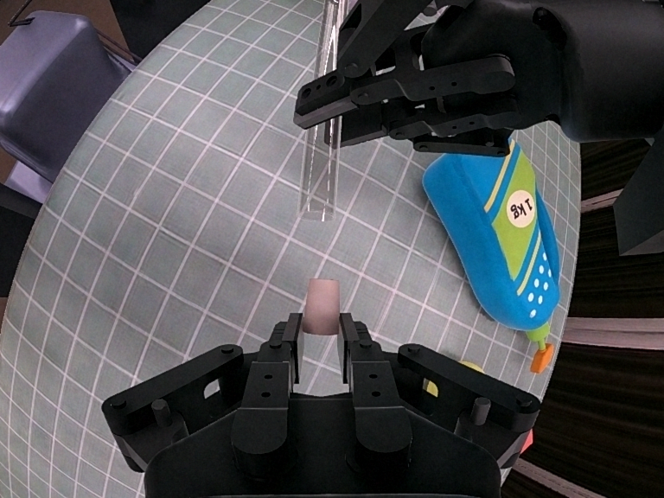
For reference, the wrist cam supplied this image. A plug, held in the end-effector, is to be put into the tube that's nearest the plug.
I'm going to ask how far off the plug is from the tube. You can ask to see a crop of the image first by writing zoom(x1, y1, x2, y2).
zoom(240, 180, 430, 370)
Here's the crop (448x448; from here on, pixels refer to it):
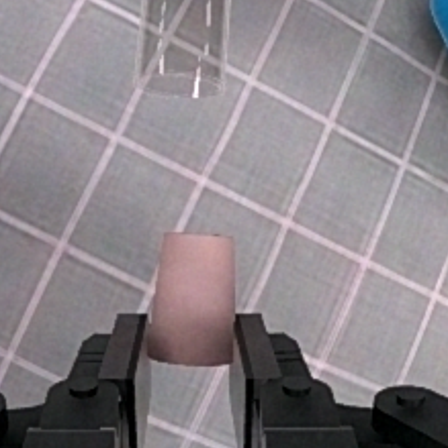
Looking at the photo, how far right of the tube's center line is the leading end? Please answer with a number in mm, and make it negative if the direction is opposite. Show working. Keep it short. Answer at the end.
Leading end at (198, 234), tube at (179, 89)
Gap along the axis ≈ 29.2 mm
Pushed straight in, it lands at (207, 104)
Its miss has a component of 29.6 px right
Scale that way ≈ 4.64 px/mm
Offset = 29.6 / 4.64 = 6.4 mm
Answer: 6.4
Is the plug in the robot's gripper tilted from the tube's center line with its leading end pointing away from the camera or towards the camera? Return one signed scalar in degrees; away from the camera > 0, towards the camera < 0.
-2
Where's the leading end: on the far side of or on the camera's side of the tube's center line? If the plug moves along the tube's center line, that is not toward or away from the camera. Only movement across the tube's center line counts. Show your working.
Leading end at (198, 234), tube at (179, 89)
Gap along the axis ≈ 29.2 mm
Pushed straight in, it lands at (207, 104)
Its miss has a component of 13.2 px away from the camera
Scale that way ≈ 1.16 px/mm
Offset = 13.2 / 1.16 = 11.4 mm
Answer: Far side
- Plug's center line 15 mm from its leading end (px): (194, 302)
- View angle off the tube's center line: 75°
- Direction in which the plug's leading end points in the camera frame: [0.06, -0.99, 0.12]
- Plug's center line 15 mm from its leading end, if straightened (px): (194, 302)
